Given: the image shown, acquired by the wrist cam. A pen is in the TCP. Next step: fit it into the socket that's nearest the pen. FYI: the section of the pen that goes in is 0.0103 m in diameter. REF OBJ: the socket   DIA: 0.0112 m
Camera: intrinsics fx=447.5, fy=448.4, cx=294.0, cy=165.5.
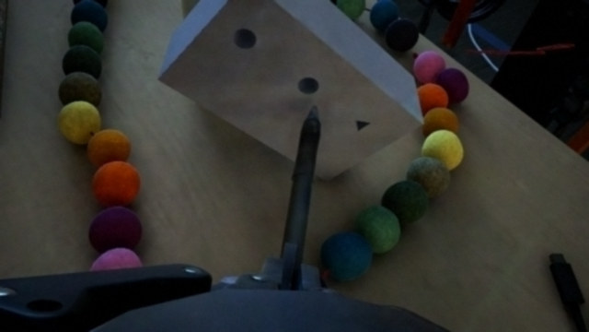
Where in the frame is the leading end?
(314, 106)

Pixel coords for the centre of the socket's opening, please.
(308, 85)

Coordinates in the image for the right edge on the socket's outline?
(319, 85)

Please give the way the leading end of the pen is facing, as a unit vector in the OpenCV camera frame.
[0.13, -0.77, 0.63]

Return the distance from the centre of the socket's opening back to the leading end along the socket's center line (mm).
6 mm

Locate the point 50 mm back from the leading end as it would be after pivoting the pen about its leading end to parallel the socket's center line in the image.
(315, 182)

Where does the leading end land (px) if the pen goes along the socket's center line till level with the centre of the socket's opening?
(314, 99)

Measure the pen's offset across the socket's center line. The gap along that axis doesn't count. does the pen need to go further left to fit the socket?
yes

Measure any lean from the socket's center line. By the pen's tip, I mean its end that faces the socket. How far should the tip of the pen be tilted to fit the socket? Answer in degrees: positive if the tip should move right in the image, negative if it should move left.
-6°

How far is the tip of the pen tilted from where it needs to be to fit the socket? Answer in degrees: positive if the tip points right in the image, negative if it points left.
+6°

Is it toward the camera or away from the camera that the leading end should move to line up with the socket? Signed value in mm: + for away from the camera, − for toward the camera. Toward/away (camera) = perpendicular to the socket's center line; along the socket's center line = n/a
-9

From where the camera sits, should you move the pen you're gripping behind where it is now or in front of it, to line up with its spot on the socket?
In front
